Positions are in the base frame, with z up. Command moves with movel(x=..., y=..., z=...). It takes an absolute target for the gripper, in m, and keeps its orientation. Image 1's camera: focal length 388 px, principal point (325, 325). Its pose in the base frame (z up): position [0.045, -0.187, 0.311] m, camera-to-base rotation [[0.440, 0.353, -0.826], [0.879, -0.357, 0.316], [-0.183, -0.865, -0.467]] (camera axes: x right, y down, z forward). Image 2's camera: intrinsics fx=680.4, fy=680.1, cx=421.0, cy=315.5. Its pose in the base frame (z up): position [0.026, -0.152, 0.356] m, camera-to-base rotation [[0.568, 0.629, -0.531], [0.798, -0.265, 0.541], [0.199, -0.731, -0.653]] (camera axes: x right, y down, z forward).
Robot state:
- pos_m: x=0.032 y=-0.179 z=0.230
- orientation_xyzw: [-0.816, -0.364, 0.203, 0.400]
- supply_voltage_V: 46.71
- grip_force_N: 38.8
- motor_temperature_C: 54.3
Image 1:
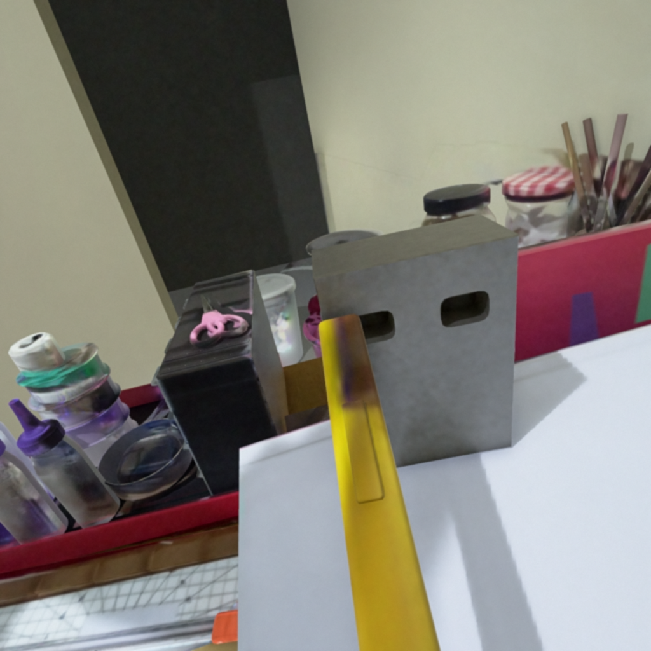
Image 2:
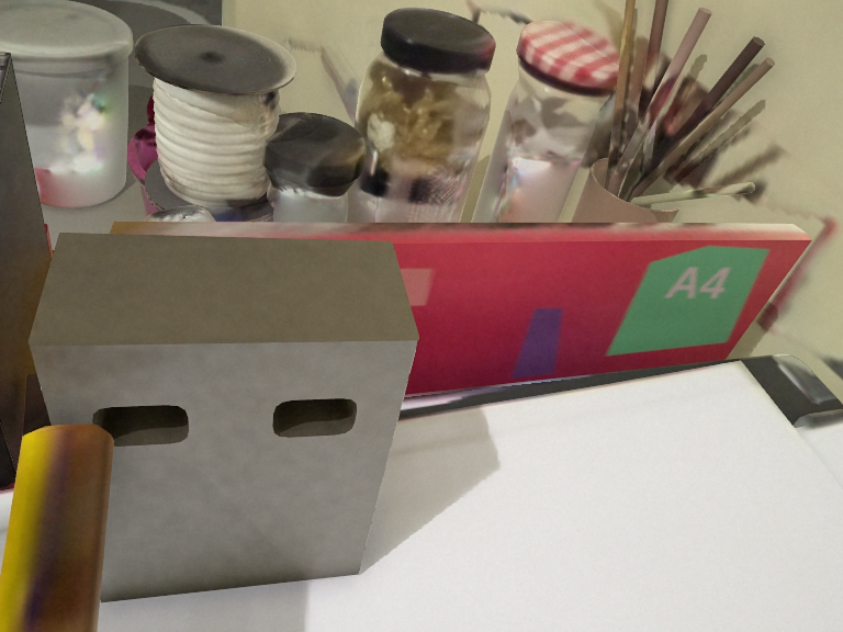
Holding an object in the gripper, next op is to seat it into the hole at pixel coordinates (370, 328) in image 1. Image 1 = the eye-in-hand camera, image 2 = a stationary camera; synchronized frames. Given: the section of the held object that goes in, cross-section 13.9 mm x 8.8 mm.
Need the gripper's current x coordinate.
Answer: 0.032
